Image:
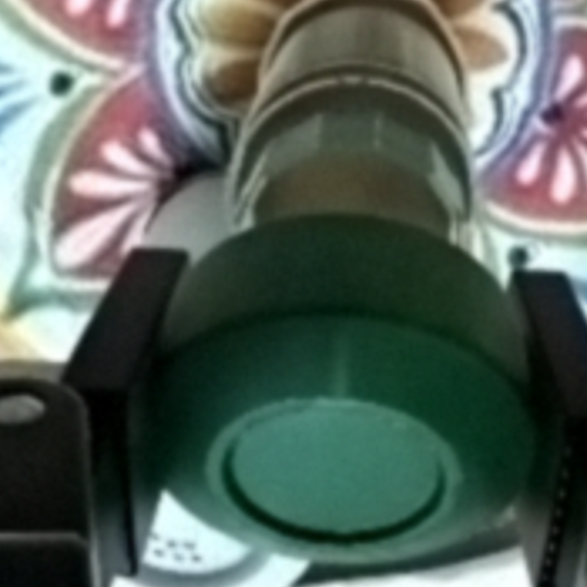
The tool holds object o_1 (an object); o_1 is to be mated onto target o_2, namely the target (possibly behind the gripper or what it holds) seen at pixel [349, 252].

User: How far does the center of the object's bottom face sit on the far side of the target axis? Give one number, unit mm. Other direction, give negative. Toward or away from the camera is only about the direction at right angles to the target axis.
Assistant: -5.3

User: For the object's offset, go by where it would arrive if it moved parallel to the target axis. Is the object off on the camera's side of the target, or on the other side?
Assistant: the camera's side

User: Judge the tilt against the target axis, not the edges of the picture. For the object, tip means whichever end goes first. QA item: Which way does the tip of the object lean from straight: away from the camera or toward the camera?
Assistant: The tip leans 13° toward the camera.

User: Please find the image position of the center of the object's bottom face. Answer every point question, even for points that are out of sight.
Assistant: (343, 352)

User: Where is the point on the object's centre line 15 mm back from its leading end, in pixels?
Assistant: (335, 455)

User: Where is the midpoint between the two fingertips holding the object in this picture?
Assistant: (342, 327)

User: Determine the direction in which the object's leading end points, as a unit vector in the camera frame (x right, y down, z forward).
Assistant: [0.02, -0.53, 0.85]

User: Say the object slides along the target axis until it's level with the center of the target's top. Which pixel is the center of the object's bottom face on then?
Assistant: (353, 219)
